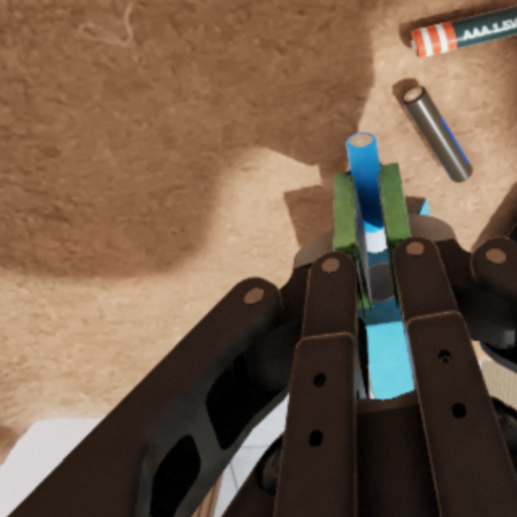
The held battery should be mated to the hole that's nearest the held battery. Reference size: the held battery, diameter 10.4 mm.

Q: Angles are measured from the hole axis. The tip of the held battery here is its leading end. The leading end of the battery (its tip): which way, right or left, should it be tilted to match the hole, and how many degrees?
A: Right, 3.9°
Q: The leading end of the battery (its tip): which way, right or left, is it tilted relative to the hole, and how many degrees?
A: Left, 3.9°
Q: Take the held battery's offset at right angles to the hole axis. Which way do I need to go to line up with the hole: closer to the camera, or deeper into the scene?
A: Closer to the camera.
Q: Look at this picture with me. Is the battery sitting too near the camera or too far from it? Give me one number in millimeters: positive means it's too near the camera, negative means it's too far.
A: -8 mm
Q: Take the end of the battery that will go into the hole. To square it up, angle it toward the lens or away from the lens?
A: Away from the lens
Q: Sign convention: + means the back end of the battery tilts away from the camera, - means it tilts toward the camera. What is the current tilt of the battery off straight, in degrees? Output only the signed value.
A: +1.5
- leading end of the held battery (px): [376, 242]
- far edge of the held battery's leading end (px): [373, 231]
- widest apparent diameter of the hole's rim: 40 px
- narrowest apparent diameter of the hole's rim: 35 px
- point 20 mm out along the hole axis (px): [371, 238]
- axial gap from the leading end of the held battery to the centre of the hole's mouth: 9 mm
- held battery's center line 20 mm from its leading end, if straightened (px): [366, 198]
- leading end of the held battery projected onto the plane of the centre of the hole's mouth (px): [380, 260]
